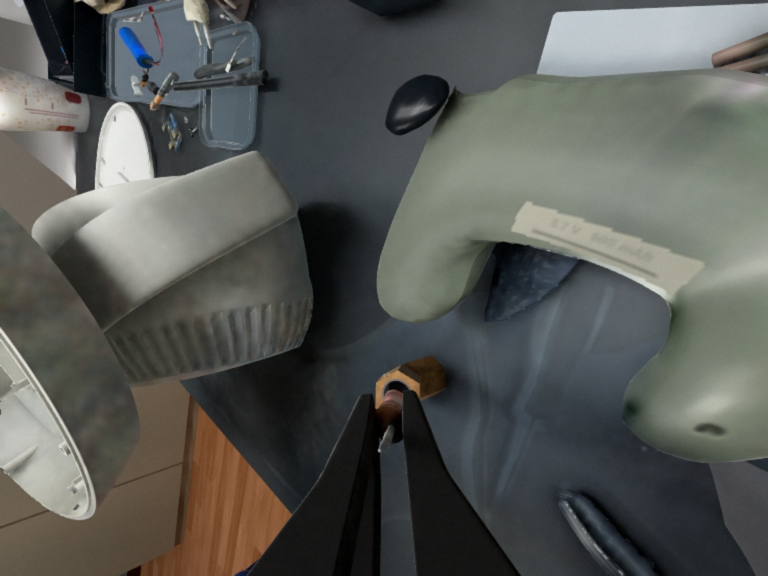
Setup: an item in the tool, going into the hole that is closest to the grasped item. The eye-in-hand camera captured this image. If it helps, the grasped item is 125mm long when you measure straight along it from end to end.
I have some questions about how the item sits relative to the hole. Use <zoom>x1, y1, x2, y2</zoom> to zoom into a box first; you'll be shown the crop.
<zoom>350, 350, 450, 450</zoom>
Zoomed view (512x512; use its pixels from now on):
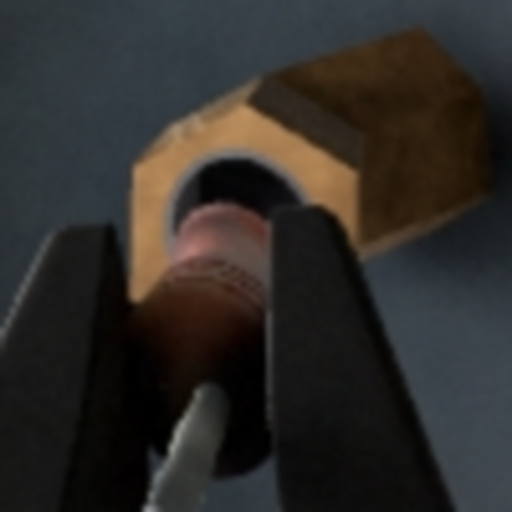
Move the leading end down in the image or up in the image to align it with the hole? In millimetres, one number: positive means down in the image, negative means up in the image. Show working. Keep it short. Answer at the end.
Leading end at x=232, y=268, hole at x=244, y=235
Gap along the axis ≈ 19.7 mm
Pushed straight in, it lands at x=244, y=238
Its miss has a component of 3.0 px down in the image
Scale that way ≈ 10.78 px/mm
Offset = 3.0 / 10.78 = 0.3 mm
So: -0.3
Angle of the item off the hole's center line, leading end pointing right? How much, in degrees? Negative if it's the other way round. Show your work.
Leading end at x=232, y=268
50 mm back along its center line: x=223, y=317
If it were straight, that would be at x=186, y=381
The difference has a component of 36.3 px right
At about 15.16 px/mm, that's 36.3 / 15.16 = 2.4 mm
Its back end leans asin(2.4 / 50) = 3° that way, so its leading end points left
So: -3
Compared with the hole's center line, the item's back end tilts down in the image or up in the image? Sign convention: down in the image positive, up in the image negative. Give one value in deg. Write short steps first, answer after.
Leading end at x=232, y=268
50 mm back along its center line: x=223, y=317
If it were straight, that would be at x=186, y=381
The difference has a component of 64.0 px up in the image
At about 15.53 px/mm, that's 64.0 / 15.53 = 4.1 mm
Its back end leans asin(4.1 / 50) = 5° that way, so its leading end points down in the image
So: -5
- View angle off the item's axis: 4°
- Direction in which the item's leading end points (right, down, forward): [0.04, 0.18, 0.98]
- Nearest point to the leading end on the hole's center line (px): x=231, y=265
